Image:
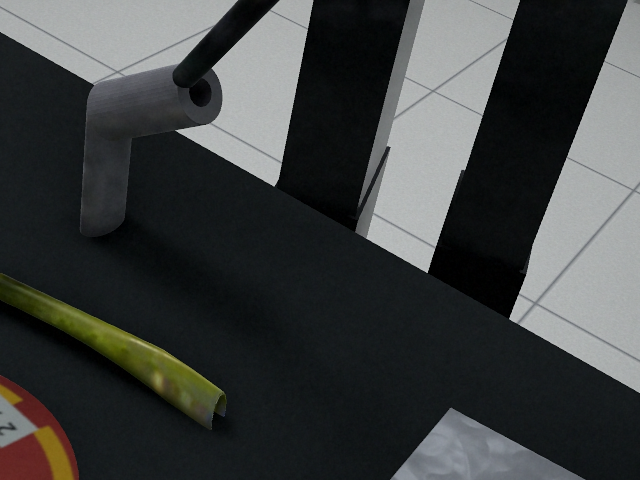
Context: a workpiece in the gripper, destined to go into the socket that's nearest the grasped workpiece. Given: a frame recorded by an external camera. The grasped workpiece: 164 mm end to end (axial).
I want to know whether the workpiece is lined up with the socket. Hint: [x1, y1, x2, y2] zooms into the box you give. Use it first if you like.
[80, 0, 260, 180]
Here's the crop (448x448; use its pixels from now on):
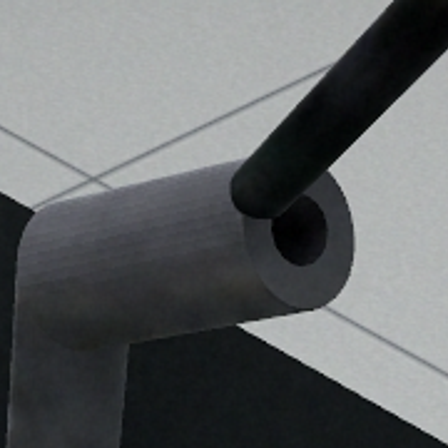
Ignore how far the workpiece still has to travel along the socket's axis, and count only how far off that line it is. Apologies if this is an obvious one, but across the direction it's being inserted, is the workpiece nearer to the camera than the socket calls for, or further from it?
nearer
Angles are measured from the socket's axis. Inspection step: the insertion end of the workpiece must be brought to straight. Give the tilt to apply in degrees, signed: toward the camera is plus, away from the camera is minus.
13.9°
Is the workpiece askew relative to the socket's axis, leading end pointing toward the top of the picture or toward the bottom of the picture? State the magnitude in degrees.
19.1° down
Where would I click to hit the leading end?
(254, 197)
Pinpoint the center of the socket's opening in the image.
(299, 229)
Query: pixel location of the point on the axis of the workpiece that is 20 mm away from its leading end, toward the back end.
(335, 113)
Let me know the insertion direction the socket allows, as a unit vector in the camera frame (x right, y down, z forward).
[-0.78, 0.07, 0.62]
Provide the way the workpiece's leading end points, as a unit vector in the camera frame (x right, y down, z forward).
[-0.52, 0.32, 0.79]
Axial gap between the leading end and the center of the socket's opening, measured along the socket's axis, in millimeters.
1.9 mm
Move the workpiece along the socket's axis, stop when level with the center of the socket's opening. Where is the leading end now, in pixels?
(242, 200)
